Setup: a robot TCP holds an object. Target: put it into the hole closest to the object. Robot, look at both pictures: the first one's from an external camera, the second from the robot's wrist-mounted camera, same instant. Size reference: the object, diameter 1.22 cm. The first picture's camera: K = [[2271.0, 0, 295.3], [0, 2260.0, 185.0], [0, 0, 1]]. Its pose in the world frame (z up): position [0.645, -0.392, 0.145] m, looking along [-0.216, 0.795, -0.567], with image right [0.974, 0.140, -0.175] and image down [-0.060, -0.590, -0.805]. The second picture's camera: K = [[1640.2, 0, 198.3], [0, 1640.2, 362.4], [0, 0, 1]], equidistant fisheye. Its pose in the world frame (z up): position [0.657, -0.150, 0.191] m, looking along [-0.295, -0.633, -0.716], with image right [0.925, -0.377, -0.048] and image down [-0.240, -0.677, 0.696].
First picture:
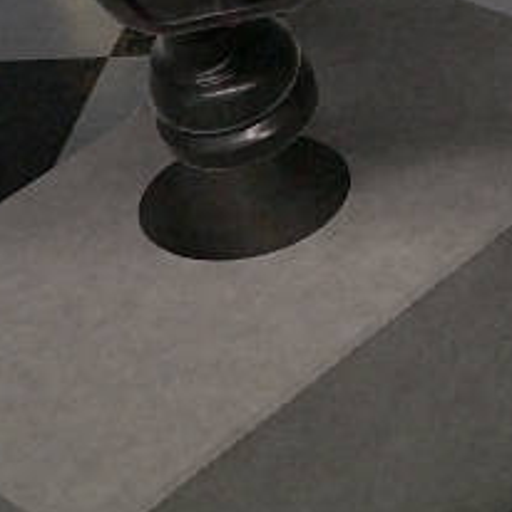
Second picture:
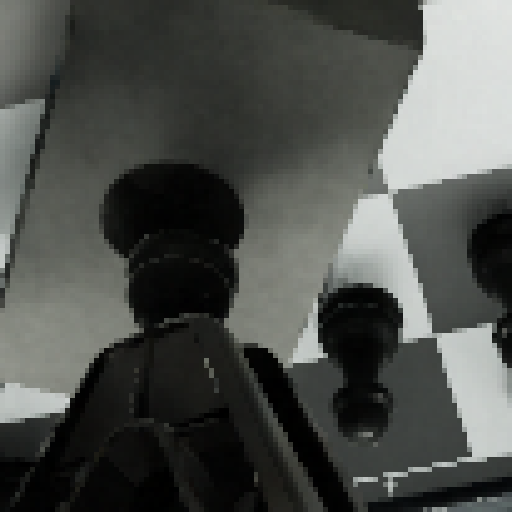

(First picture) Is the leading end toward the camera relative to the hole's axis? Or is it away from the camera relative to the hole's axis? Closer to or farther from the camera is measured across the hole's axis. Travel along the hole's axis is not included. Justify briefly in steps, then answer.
The first picture: leading end at (242,116), hole at (243,194)
The second picture: leading end at (183,265), hole at (172,219)
Let g be the gap along the axis, d the offset away from the first picture's camera, and s the offset to the right in the first picture
s ≈ 1.3 mm
In the first picture it looks 5.7 mm out along the axis: 0.82 g + 0.57 d = 5.7
In the second picture it looks 4.9 mm out along the axis: 0.63 g - 0.56 d - 0.53 s = 4.9
Solving: g = 7.8 mm, d = -1.2 mm
Final answer: Toward
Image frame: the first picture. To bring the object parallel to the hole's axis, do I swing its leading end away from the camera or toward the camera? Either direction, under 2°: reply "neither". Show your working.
If it were straight, the object would be seen about 57° from end-on
It's seen about 53° from end-on
Its rear end leans 57 - 53 = 4° toward the camera, so its leading end points away from the camera
Final answer: Toward
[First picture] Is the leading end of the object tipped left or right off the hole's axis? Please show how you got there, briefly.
Leading end at (242,116)
10 mm back along its center line: (198,13)
If it were straight, that would be at (216,1)
The difference has a component of 20.6 px left
At about 14.02 px/mm, that's 20.6 / 14.02 = 1.5 mm
Its rear end leans asin(1.5 / 10) = 9° that way, so its leading end points right
Final answer: Right
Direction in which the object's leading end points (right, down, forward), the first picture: [0.30, 0.71, 0.63]
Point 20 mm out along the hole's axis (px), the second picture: (160,340)
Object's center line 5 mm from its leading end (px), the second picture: (178,300)
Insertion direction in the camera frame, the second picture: [0.05, -0.70, 0.72]
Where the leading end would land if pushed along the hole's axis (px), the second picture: (187,221)
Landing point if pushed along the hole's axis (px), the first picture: (262,199)
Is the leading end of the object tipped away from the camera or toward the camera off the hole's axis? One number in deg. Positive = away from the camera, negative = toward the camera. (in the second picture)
-9
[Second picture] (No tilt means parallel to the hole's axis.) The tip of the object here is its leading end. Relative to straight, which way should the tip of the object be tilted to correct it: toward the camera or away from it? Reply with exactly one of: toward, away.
away
